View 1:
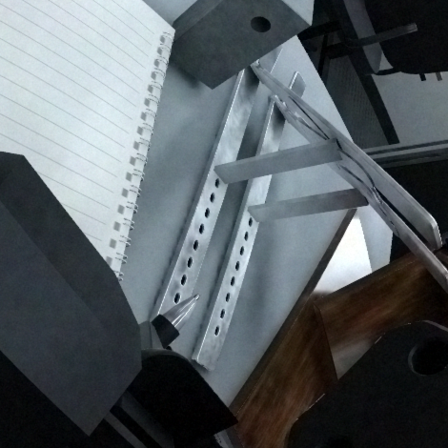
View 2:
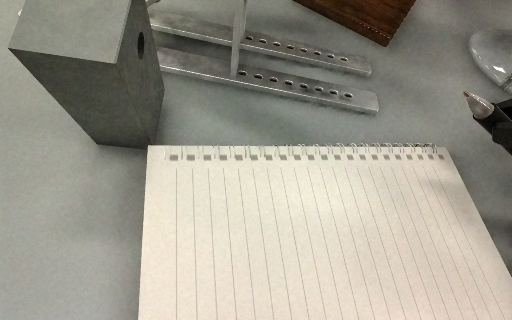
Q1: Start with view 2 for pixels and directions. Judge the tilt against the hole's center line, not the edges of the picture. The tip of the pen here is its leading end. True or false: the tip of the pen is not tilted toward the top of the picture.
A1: False
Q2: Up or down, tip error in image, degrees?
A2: Up 28°
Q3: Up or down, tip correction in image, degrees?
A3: Down 28°
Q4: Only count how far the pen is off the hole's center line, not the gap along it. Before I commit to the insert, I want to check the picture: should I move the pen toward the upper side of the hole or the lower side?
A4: Move it toward the lower side in the picture.
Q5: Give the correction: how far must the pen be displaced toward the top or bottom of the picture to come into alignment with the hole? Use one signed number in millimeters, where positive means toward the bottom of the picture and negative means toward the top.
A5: +2.3 mm
